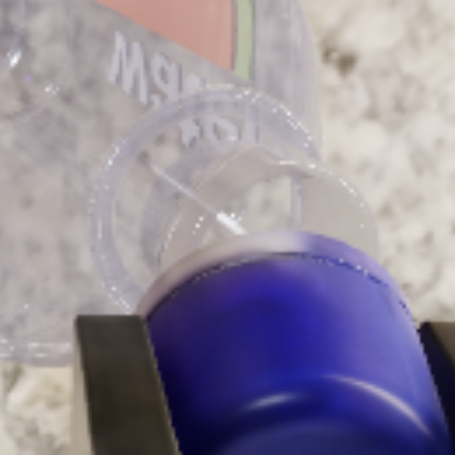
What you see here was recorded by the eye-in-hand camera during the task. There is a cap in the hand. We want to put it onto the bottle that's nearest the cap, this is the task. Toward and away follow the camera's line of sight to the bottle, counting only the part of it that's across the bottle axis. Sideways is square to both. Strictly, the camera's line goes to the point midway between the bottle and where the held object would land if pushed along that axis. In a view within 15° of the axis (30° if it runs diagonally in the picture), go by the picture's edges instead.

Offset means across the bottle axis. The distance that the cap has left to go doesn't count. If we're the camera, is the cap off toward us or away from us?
toward us

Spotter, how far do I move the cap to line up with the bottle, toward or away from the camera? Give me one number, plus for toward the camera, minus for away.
-2.3 mm

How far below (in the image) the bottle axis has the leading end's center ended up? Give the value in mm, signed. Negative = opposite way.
7.5

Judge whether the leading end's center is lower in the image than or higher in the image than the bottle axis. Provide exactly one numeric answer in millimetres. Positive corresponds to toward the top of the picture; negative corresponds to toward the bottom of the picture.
-7.5

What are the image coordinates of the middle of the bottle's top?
(282, 268)

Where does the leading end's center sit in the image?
(268, 344)

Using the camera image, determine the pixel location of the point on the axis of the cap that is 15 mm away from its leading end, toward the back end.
(290, 447)

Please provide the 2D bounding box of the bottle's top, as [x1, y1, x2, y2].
[180, 160, 380, 373]

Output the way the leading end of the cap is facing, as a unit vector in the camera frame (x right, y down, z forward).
[0.00, -0.45, 0.89]

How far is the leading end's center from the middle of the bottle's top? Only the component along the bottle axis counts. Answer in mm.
10.0 mm

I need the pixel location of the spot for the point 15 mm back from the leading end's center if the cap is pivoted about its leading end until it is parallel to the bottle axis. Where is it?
(338, 404)

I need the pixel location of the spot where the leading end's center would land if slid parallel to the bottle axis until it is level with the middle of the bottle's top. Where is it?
(228, 309)
